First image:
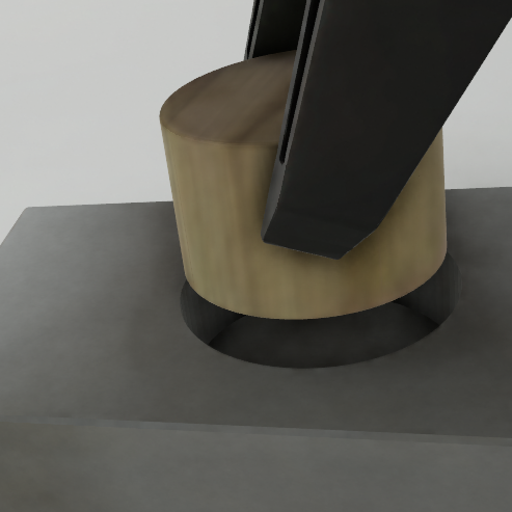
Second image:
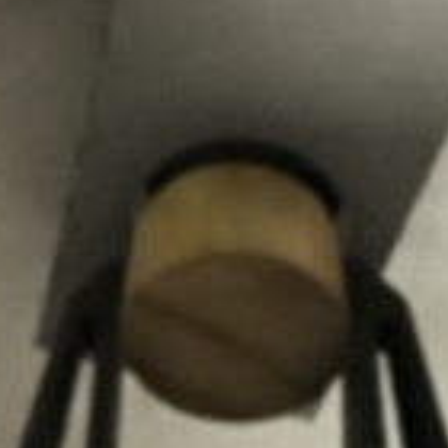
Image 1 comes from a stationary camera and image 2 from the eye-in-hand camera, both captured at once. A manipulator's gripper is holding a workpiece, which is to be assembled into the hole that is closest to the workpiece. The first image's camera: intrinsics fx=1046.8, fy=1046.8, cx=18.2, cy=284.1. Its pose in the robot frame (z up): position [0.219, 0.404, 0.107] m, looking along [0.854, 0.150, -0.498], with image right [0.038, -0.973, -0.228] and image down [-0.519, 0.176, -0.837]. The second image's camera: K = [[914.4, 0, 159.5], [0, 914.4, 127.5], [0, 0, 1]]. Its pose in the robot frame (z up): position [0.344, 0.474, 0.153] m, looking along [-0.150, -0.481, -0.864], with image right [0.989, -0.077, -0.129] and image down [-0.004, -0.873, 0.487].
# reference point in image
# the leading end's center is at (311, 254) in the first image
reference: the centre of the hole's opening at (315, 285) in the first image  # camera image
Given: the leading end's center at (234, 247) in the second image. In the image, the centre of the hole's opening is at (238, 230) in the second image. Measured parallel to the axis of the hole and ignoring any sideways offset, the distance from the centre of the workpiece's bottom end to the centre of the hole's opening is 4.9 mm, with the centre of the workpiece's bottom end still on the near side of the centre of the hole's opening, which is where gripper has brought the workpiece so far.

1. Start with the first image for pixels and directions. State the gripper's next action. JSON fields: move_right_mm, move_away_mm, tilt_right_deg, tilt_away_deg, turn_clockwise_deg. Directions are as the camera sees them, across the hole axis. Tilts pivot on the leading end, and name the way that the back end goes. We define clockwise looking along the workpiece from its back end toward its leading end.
{"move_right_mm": 0.1, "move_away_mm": 0.5, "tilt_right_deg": 0, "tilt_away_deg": -3, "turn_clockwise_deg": 0}
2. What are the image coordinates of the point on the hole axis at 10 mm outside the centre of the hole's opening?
(307, 217)
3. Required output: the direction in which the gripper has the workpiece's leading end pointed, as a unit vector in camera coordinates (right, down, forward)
[0.22, 0.87, 0.45]
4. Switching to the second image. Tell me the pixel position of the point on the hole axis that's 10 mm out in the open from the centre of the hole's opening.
(235, 268)
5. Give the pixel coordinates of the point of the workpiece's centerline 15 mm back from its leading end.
(234, 312)
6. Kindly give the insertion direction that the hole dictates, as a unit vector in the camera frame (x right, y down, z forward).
[0.13, -0.49, 0.86]
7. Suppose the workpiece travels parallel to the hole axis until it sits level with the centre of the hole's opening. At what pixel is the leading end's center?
(236, 229)
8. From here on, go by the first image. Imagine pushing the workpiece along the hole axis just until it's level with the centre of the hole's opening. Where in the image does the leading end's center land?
(314, 287)
